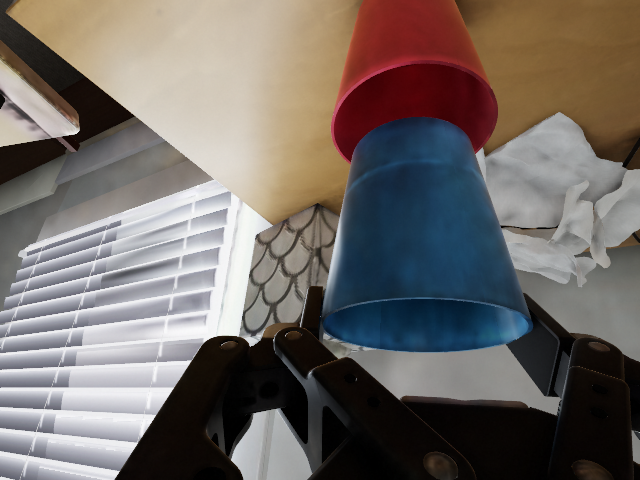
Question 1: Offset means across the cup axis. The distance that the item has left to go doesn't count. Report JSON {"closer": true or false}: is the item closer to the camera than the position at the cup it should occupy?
{"closer": false}

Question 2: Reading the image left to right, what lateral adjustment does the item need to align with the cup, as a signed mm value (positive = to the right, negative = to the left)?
+1 mm

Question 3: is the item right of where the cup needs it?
no

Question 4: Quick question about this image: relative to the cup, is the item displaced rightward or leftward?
It's displaced leftward.
